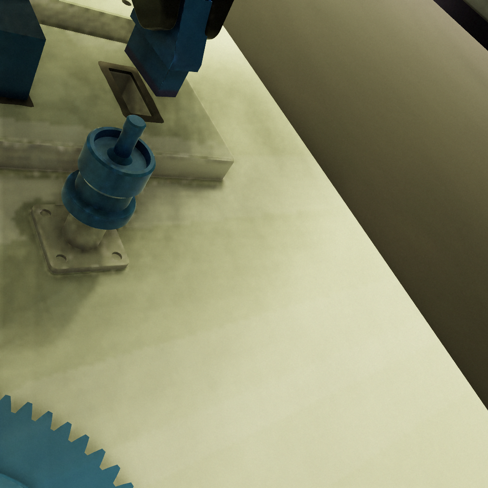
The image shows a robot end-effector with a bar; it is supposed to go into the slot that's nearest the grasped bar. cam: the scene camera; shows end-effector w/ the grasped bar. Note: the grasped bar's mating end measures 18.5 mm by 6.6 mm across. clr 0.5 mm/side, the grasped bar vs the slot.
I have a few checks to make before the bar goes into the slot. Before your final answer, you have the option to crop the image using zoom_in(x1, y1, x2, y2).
zoom_in(50, 0, 240, 190)
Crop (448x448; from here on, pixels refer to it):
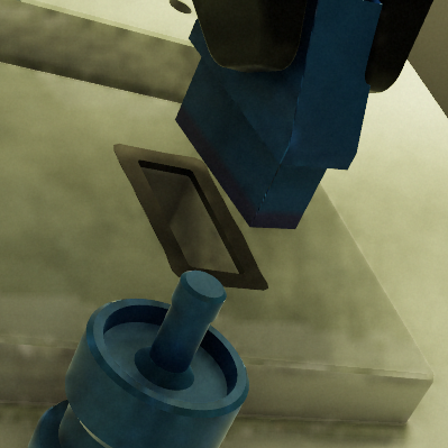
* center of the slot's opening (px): [190, 216]
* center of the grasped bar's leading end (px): [234, 173]
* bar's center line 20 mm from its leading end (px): [306, 20]
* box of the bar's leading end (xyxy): [174, 119, 296, 229]
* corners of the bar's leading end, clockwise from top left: [174, 119], [221, 124], [296, 229], [249, 227]
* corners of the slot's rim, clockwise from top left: [135, 158], [192, 169], [247, 274], [189, 266]
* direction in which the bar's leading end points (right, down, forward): [-0.49, 0.62, 0.62]
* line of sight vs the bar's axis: 61°
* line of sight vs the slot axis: 60°
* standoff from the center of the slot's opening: 7.2 mm
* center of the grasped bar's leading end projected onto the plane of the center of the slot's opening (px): [211, 223]

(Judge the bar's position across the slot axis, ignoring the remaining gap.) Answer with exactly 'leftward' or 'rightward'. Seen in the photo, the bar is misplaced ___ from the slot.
rightward

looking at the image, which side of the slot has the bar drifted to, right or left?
right

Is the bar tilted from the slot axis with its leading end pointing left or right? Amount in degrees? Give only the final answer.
0°

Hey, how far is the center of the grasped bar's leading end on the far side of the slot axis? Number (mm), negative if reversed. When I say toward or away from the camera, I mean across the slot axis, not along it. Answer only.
0.8

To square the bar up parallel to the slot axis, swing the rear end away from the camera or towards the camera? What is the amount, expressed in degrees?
away, 1°

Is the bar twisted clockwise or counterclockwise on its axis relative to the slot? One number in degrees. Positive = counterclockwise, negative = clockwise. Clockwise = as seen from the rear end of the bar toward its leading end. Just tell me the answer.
9
